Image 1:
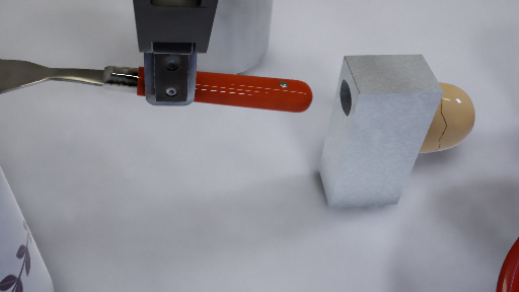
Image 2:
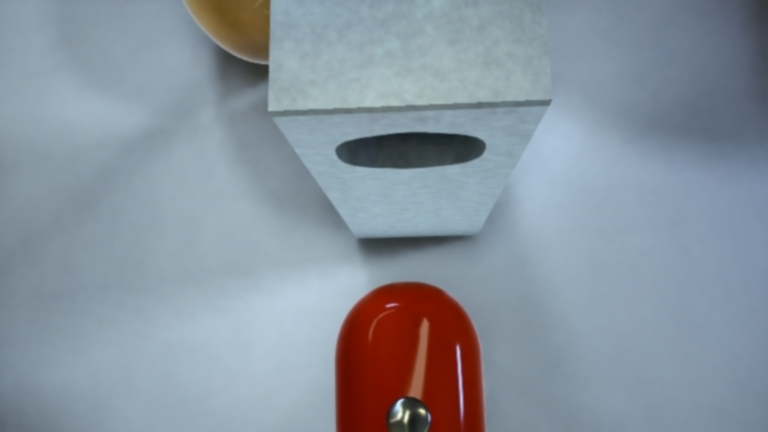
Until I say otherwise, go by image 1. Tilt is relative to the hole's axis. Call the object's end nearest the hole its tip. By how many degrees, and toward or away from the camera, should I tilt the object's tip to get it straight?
6.5 degrees, toward the camera.
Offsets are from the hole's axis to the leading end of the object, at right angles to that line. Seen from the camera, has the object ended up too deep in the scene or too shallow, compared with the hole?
Too deep
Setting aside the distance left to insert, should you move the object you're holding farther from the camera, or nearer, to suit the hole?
Nearer
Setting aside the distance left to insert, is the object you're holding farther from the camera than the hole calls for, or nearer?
Farther
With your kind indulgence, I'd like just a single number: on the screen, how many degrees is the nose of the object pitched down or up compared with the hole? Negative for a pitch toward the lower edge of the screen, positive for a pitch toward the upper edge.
-6.3°
